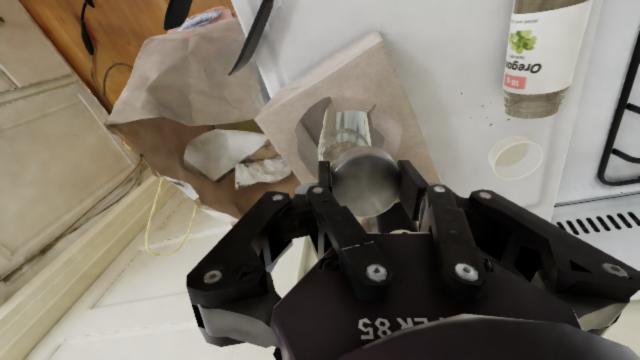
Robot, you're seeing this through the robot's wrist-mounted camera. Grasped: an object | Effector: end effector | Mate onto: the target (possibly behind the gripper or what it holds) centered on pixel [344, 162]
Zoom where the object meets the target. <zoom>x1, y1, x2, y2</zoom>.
<zoom>300, 70, 430, 200</zoom>
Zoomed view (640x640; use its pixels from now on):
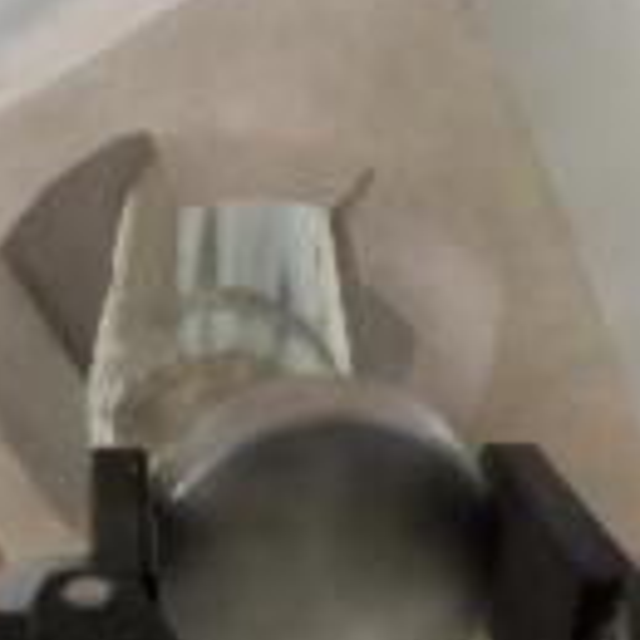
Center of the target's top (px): (217, 453)
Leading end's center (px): (308, 534)
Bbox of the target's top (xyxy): [92, 338, 345, 556]
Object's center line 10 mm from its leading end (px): (321, 569)
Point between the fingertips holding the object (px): (305, 509)
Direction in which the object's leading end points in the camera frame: [-0.02, -0.44, 0.90]
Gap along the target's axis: 31 mm
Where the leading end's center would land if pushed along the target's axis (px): (299, 419)
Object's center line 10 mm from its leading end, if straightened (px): (312, 579)

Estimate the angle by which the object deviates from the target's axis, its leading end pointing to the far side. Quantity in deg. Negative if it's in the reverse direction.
8

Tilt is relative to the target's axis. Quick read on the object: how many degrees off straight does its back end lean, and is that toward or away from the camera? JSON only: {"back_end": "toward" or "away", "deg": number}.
{"back_end": "toward", "deg": 8}

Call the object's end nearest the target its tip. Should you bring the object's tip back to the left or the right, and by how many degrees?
The right, 7°

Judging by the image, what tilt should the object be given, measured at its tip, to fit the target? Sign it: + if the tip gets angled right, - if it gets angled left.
7°

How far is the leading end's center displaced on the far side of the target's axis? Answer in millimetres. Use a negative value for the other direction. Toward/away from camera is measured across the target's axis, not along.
-5
